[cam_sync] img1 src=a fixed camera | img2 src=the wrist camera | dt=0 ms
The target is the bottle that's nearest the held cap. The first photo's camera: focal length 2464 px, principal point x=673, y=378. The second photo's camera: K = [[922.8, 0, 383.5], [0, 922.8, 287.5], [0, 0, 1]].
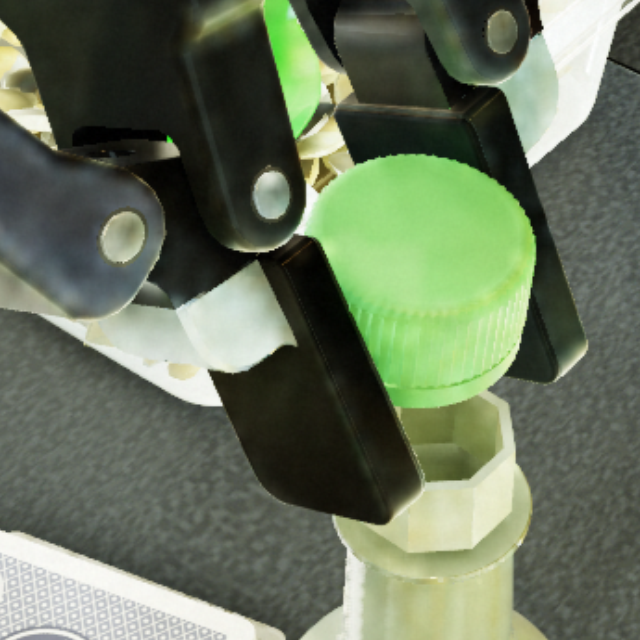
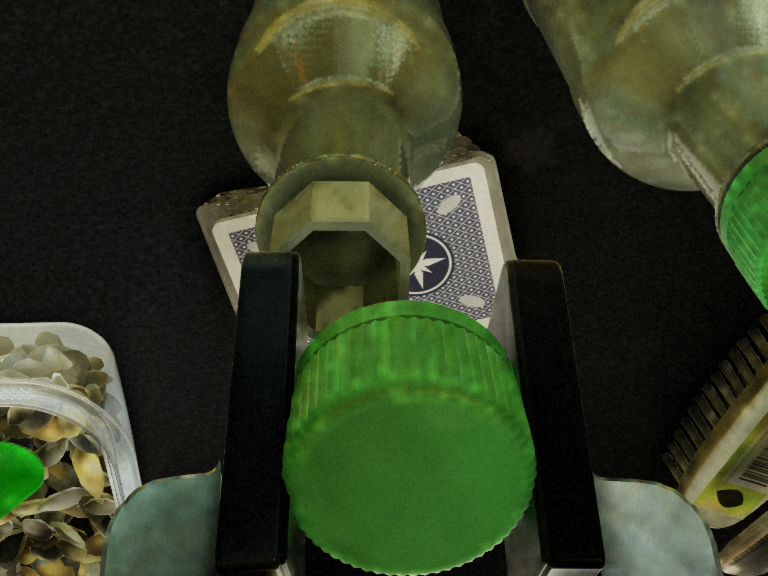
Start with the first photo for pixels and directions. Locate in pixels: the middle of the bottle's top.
x=435, y=430
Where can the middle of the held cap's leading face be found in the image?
x=410, y=322
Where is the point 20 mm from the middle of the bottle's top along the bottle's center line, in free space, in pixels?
x=439, y=320
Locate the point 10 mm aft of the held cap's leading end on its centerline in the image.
x=417, y=264
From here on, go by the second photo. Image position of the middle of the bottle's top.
x=338, y=283
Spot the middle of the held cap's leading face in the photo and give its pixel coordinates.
x=403, y=398
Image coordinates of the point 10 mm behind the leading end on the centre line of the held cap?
x=407, y=452
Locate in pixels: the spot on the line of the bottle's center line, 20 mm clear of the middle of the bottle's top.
x=335, y=372
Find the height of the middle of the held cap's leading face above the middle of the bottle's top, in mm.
27.1
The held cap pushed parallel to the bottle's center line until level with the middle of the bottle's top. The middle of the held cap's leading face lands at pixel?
x=395, y=272
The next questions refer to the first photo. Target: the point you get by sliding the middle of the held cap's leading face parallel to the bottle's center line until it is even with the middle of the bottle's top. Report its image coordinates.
x=406, y=473
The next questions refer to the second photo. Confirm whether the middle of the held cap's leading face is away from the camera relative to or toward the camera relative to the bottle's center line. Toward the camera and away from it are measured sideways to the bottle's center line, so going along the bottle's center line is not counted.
toward
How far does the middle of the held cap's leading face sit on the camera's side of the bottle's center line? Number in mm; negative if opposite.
1.7
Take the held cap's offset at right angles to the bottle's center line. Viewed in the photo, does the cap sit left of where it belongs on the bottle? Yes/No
No
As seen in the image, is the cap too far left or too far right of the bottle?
Too far right
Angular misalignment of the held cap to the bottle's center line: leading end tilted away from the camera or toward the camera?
away
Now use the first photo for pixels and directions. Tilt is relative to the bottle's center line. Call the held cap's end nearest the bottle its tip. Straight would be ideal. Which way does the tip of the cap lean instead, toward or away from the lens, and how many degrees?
Away from the lens, 3°
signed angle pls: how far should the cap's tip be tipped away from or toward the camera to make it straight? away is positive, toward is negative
-3°
